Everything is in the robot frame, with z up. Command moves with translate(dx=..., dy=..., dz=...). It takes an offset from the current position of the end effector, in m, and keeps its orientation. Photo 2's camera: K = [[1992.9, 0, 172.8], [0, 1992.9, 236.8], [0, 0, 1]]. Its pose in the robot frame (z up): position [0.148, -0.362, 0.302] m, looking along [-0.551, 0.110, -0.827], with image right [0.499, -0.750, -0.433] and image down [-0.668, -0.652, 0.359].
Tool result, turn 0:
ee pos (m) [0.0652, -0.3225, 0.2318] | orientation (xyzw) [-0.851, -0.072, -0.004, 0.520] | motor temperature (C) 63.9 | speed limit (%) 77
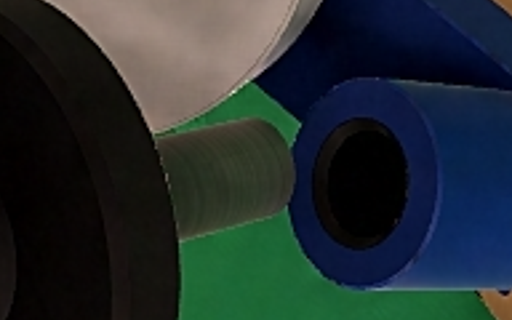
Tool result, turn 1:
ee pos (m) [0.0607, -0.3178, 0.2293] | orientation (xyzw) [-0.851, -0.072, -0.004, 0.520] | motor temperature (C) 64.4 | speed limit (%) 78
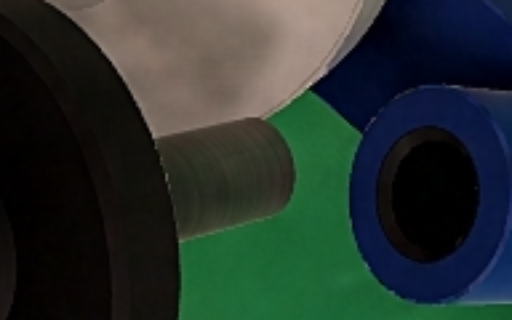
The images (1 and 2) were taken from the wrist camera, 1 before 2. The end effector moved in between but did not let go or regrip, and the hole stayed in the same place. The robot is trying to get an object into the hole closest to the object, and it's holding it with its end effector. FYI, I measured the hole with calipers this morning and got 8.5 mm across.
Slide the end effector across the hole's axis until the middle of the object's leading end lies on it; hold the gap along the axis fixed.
translate(dx=0.0060, dy=-0.0074, dz=0.0040)
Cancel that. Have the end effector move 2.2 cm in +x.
translate(dx=0.0220, dy=0.0000, dz=0.0000)
